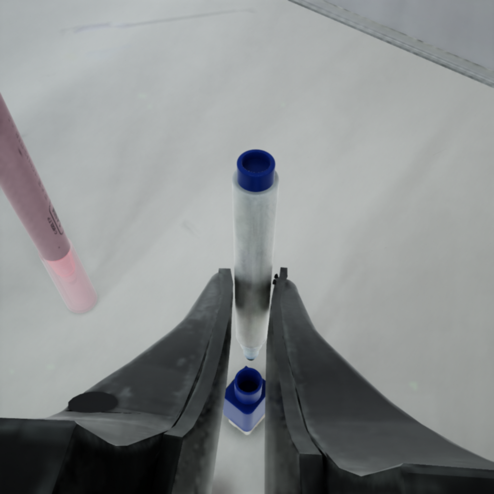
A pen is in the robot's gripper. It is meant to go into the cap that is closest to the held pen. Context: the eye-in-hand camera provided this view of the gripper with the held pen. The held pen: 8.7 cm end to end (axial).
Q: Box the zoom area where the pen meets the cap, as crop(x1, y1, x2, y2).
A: crop(200, 300, 320, 420)
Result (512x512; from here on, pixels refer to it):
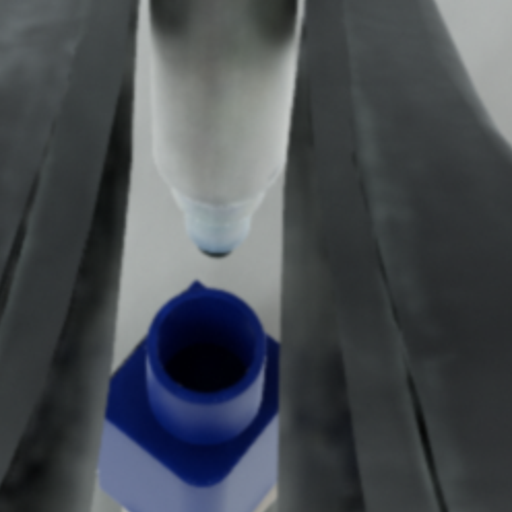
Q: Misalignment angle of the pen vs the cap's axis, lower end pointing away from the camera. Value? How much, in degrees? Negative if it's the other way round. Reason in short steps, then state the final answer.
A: Lower end at (216, 245)
30 mm back along its center line: (222, 41)
If it were straight, that would be at (223, 69)
The difference has a component of 28.1 px away from the camera
At about 14.03 px/mm, that's 28.1 / 14.03 = 2.0 mm
Its upper end leans asin(2.0 / 30) = 4° that way, so its lower end points towards the camera
Final answer: -4
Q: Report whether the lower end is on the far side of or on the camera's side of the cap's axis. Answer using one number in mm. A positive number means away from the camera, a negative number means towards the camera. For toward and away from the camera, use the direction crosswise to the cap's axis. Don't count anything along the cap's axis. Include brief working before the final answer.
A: Lower end at (216, 245), cap at (206, 343)
Gap along the axis ≈ 4.6 mm
Pushed straight in, it lands at (216, 267)
Its miss has a component of 76.7 px away from the camera
Scale that way ≈ 12.69 px/mm
Offset = 76.7 / 12.69 = 6.0 mm
Final answer: 6.0
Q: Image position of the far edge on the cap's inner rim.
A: (208, 296)
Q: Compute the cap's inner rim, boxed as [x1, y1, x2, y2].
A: [157, 296, 255, 391]
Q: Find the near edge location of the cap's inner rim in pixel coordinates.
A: (204, 392)
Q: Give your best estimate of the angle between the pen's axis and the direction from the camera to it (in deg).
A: 25 deg
